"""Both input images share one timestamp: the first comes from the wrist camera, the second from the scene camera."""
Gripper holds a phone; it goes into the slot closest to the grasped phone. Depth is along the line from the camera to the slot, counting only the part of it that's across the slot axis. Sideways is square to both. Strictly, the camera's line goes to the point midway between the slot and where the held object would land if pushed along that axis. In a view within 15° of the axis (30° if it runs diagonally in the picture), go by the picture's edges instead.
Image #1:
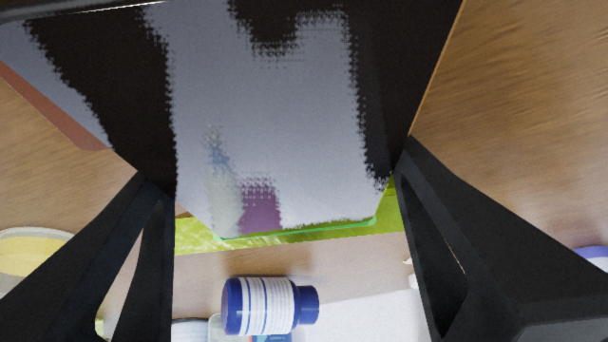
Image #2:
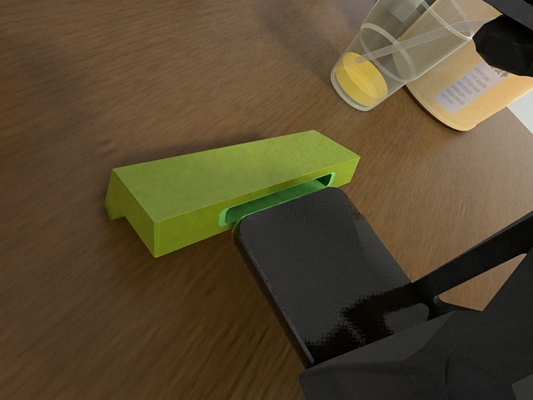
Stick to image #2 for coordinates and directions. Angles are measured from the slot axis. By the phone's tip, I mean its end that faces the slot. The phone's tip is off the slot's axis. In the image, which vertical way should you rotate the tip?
Down

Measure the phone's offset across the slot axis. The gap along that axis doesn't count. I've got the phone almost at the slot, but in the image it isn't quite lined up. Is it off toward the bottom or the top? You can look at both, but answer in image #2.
bottom

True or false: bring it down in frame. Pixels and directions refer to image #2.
False

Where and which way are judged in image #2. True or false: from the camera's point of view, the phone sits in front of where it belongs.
True

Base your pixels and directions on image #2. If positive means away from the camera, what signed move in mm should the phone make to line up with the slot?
+1.0 mm

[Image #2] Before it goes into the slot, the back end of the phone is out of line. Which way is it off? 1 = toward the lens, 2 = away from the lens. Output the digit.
2

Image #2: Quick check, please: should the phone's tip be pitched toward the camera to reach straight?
No

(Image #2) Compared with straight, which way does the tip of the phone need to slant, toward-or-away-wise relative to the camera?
Away from the camera
